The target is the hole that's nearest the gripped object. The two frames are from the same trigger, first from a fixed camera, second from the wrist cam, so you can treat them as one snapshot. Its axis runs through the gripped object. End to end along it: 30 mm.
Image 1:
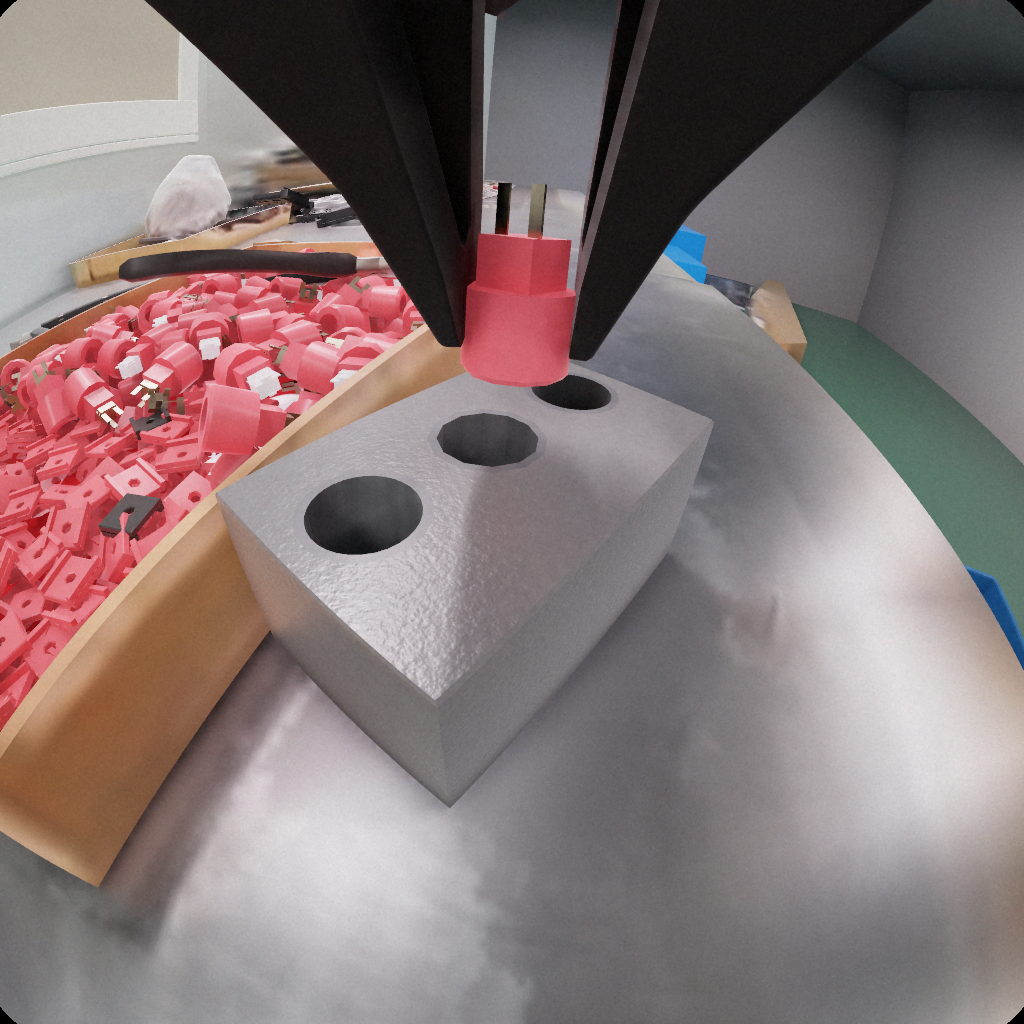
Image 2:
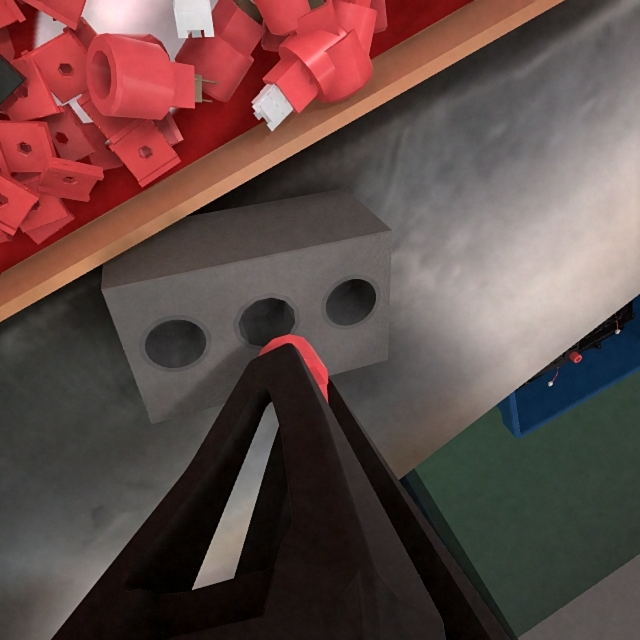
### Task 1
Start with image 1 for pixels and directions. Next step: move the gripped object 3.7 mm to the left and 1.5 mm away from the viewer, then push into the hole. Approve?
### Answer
No. Swing the gripped object's back end 5 degrees toward the viewer, pivoting on its leading end. Then make that move, and guide it straight in.
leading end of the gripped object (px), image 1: [514, 369]
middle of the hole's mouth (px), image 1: [487, 437]
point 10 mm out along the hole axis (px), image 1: [490, 386]
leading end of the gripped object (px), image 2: [283, 358]
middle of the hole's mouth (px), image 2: [267, 322]
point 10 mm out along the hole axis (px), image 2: [275, 341]
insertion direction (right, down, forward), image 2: [-0.32, -0.54, 0.78]
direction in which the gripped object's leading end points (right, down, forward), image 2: [-0.38, -0.48, 0.79]
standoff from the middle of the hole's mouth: 14.1 mm
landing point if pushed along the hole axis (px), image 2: [272, 331]
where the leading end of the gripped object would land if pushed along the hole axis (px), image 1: [508, 443]
